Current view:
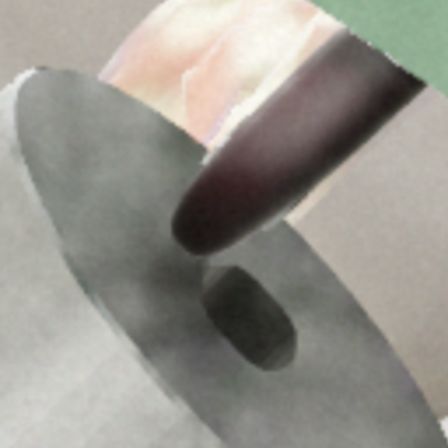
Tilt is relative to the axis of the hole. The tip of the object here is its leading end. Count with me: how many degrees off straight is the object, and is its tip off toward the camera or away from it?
14 degrees, away from the camera.
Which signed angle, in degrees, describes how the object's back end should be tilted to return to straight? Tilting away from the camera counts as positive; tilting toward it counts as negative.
+14°
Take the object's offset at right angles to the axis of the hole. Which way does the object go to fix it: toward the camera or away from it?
Away from the camera, 1.8 mm.
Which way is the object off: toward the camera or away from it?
Toward the camera, 1.8 mm.
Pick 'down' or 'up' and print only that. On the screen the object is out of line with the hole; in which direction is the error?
up
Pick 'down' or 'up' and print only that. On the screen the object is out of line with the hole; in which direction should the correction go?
down
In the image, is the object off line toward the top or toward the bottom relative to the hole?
Toward the top
